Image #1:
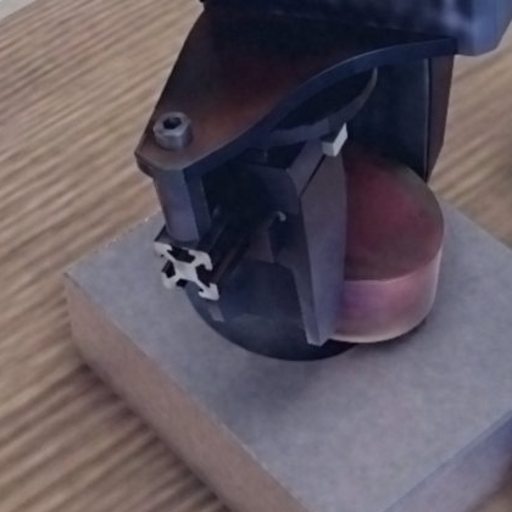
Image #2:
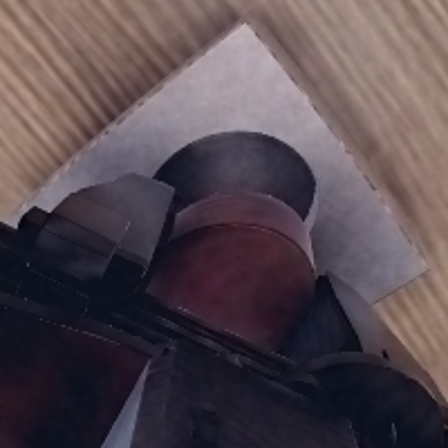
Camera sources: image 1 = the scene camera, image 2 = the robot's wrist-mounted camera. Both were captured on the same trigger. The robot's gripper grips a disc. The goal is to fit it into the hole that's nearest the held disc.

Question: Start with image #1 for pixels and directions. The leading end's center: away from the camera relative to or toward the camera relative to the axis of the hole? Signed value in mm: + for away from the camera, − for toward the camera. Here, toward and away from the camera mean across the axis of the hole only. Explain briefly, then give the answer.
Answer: Image #1: leading end at [338, 269], hole at [279, 278]
Image #2: leading end at [227, 262], hole at [226, 213]
Let g be the gap along the axis, d the offset away from image #1's camera, and s the offset to the right in image #1
s ≈ 11.6 mm
In image #1 it looks 2.2 mm out along the axis: 0.63 g + 0.77 d - 0.03 s = 2.2
In image #2 it looks 2.7 mm across the axis (right is positive): 1.0 d + 0.08 s = 2.7
Solving: g = 1.9 mm, d = 1.8 mm
Final answer: +1.8
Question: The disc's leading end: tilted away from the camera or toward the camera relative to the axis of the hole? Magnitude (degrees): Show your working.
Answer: If it were straight, the disc would be seen about 40° from end-on
It's seen about 41° from end-on
Its tail end leans 41 - 40 = 1° away from the camera, so its leading end points toward the camera
Final answer: toward, 1 deg
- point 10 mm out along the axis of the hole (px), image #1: [280, 246]
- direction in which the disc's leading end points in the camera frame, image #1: [0.07, 0.65, 0.75]
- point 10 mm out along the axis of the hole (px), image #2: [222, 232]
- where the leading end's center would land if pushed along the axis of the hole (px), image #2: [228, 259]
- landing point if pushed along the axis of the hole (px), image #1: [338, 274]
